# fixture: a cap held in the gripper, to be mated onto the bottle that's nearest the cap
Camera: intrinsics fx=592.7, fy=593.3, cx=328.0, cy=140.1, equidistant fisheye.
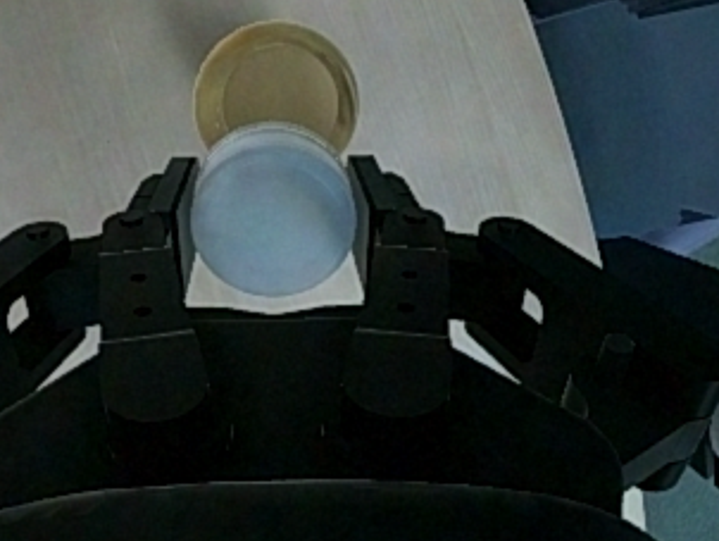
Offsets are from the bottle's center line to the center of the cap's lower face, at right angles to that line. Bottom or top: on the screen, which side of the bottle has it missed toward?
bottom
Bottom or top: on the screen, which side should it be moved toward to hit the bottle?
top
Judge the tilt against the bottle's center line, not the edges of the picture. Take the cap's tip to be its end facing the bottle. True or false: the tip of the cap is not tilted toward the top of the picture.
False
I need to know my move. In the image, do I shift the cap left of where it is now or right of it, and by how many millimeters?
Right of it, 3.0 mm
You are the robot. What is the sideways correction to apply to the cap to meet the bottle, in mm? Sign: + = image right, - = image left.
+3.0 mm
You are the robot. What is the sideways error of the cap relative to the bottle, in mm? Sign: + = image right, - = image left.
-3.0 mm
